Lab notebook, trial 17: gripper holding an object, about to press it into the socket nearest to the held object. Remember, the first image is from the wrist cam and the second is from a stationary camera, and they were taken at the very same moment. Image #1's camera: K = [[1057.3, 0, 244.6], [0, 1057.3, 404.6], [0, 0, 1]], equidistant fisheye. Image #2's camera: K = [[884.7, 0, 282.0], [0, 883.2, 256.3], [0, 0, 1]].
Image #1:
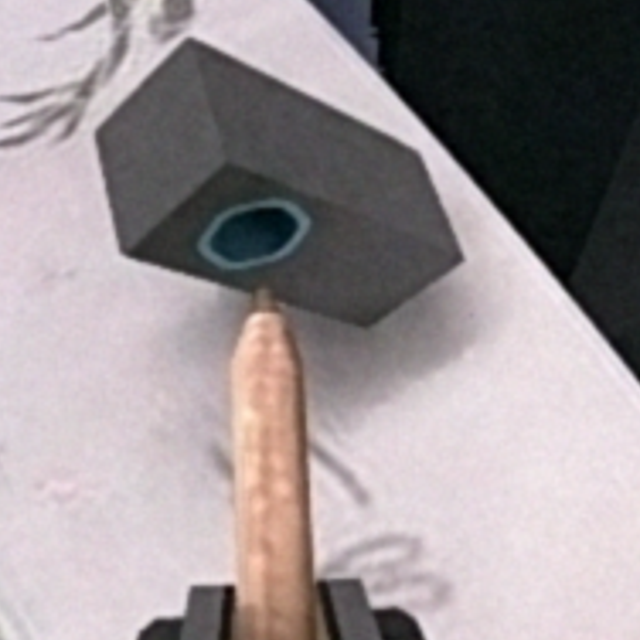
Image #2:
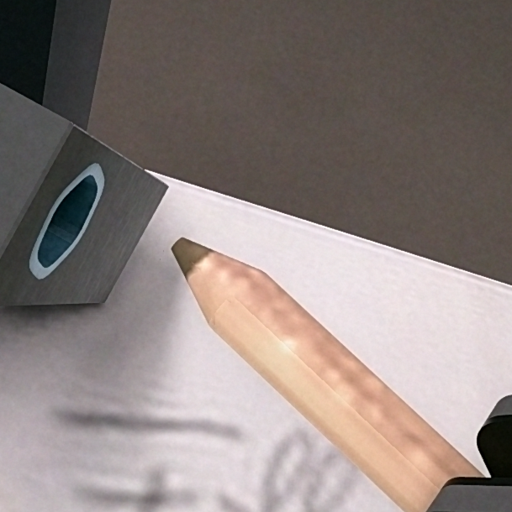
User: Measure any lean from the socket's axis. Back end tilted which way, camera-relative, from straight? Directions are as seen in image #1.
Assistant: Away from the camera.

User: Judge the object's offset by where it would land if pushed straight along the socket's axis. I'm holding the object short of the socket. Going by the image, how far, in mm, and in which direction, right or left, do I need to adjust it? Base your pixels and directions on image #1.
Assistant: 1 mm, right

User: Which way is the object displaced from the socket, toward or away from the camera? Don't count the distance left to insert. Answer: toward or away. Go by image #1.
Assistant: toward

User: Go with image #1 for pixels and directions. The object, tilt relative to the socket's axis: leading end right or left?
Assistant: Right

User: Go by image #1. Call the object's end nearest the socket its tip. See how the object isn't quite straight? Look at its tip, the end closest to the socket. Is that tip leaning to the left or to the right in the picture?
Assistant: Right
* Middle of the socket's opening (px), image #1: (254, 235)
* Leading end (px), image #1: (264, 291)
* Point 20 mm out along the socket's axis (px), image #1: (281, 323)
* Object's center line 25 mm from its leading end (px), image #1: (269, 432)
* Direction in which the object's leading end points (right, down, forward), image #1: [-0.03, -0.95, 0.32]
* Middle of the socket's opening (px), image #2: (68, 221)
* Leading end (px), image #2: (177, 243)
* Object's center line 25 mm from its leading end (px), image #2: (297, 356)
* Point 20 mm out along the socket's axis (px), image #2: (174, 280)
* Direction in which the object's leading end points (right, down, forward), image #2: [-0.73, -0.67, 0.14]
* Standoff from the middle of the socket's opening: 19 mm
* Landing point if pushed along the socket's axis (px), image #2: (67, 182)
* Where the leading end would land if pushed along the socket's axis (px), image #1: (237, 203)
